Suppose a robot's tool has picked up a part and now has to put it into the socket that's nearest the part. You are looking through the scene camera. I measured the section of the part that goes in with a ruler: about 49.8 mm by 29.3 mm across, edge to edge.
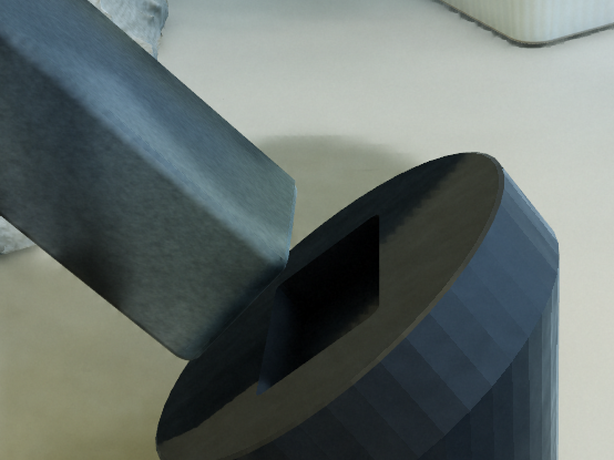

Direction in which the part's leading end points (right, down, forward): [0.73, 0.64, 0.22]
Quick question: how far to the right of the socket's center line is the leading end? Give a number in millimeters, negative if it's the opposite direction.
-7.6
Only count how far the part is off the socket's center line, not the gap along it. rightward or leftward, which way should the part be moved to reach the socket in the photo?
rightward
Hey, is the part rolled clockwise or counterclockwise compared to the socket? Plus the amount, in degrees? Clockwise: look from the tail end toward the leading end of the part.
Counterclockwise, 1.4 degrees
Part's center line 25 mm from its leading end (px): (160, 195)
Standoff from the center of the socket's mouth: 13.8 mm
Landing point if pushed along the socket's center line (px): (293, 319)
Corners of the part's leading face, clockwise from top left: (302, 189), (291, 269), (192, 368), (219, 275)
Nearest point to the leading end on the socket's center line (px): (280, 250)
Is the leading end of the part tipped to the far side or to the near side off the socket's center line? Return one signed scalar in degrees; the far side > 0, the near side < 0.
-3.0
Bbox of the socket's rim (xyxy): [254, 211, 379, 398]
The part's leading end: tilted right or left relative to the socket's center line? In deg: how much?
Right, 7.8 degrees
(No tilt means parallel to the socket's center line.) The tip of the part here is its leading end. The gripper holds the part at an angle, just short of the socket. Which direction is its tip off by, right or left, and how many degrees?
Right, 7.8 degrees
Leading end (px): (251, 272)
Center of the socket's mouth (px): (322, 297)
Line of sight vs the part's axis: 78.5 degrees
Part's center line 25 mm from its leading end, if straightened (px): (172, 184)
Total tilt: 8.4 degrees
